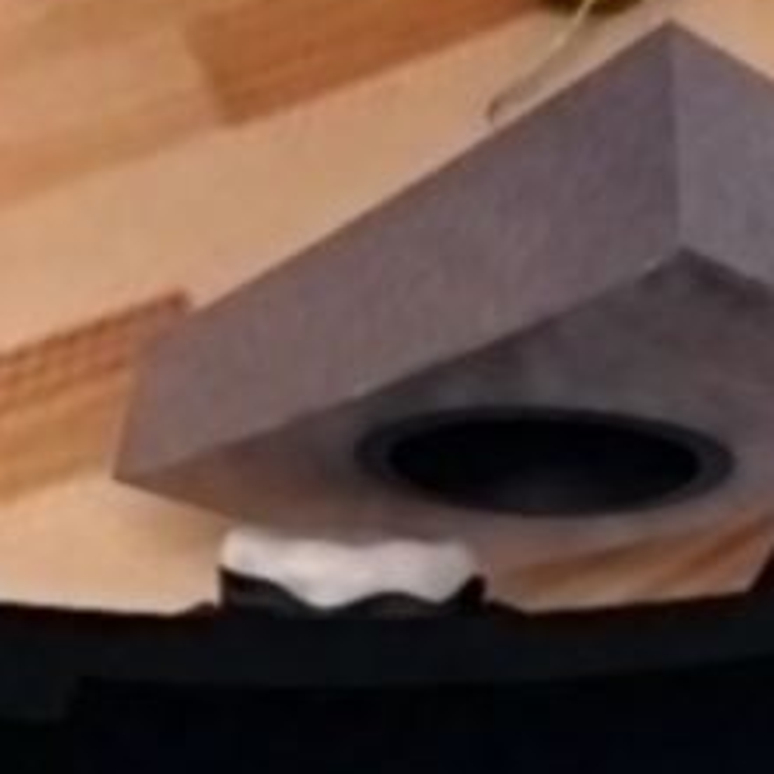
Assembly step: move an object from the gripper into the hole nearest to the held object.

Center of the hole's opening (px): (543, 469)
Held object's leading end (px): (352, 530)
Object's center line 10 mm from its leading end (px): (348, 604)
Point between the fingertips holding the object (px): (340, 629)
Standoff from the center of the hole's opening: 6.6 mm
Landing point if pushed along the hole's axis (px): (358, 482)
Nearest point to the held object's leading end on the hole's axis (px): (540, 520)
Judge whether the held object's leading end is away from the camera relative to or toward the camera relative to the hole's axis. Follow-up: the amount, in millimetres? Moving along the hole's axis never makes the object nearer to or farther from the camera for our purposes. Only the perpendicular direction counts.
Away, 12.2 mm
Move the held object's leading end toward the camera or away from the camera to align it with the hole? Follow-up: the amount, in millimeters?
Toward, 12.2 mm
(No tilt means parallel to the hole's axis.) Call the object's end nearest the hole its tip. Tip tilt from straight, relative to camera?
16° toward the camera.
